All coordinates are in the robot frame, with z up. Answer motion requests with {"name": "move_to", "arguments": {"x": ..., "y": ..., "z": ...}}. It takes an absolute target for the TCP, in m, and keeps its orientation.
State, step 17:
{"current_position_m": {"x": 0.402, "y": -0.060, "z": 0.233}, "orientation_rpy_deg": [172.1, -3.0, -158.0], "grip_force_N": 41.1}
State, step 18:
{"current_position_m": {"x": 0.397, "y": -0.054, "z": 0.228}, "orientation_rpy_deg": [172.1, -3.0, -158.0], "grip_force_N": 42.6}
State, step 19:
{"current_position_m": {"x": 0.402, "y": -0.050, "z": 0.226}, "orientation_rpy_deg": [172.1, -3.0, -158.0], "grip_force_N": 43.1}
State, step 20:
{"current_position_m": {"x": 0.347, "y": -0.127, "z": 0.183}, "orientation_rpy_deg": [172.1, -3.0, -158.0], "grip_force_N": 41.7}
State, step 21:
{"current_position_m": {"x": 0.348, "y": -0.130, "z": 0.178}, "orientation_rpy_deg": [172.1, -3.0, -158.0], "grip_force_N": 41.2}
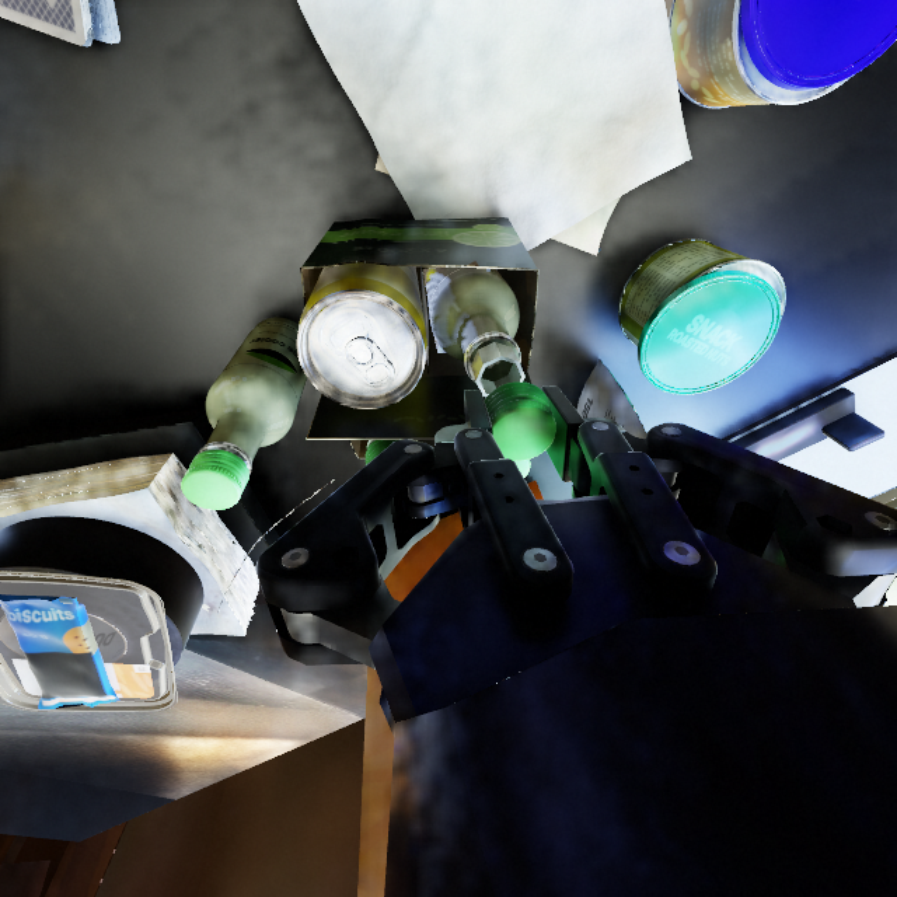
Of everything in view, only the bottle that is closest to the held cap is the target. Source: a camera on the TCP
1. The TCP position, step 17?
{"x": 0.402, "y": -0.060, "z": 0.233}
